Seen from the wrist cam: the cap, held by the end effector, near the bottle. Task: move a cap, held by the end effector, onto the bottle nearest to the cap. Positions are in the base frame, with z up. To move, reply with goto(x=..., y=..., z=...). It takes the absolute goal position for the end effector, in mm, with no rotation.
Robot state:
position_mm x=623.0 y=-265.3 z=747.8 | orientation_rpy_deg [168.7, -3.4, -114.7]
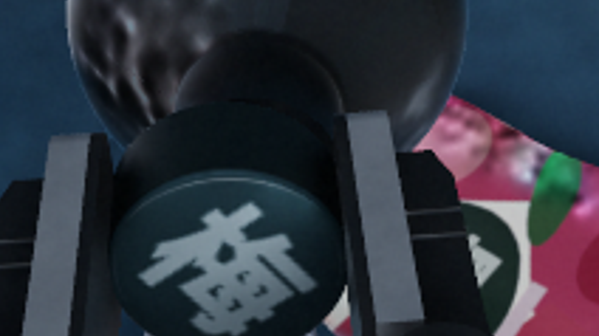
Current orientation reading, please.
[168.7, -3.4, -114.7]

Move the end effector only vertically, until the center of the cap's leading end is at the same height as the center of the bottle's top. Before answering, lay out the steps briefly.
Now at x=623.0 y=-265.3 z=747.8
Move by x=0.0 y=0.0 z=-4.0
x: 623.0 + 0.0 = 623.0
y: -265.3 + 0.0 = -265.3
z: 747.8 - 4.0 = 743.8
Answer: goto(x=623.0, y=-265.3, z=743.8)
